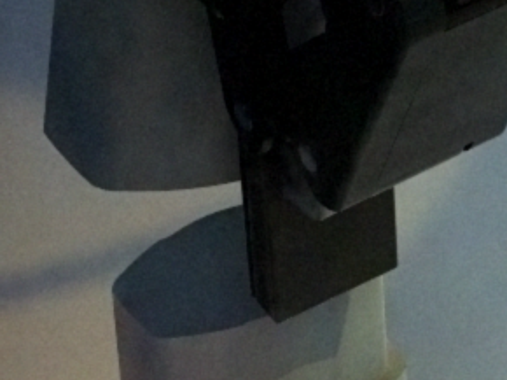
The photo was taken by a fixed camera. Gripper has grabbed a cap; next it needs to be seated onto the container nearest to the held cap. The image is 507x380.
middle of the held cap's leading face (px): (203, 120)
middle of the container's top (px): (248, 261)
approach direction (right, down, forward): [0.00, 0.74, 0.67]
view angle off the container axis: 49°
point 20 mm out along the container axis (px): (241, 157)
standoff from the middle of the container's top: 28 mm
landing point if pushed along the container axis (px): (213, 265)
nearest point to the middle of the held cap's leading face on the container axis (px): (238, 116)
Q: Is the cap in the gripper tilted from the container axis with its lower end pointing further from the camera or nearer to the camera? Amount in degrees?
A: nearer, 3°
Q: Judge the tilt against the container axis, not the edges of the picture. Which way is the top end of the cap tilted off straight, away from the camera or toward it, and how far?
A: Away from the camera, 3 degrees
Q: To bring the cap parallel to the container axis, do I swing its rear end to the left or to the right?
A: left
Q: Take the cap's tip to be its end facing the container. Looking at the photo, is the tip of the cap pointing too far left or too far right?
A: It's pointing too far left.
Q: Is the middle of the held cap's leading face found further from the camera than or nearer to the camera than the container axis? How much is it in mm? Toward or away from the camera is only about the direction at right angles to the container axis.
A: 0 mm
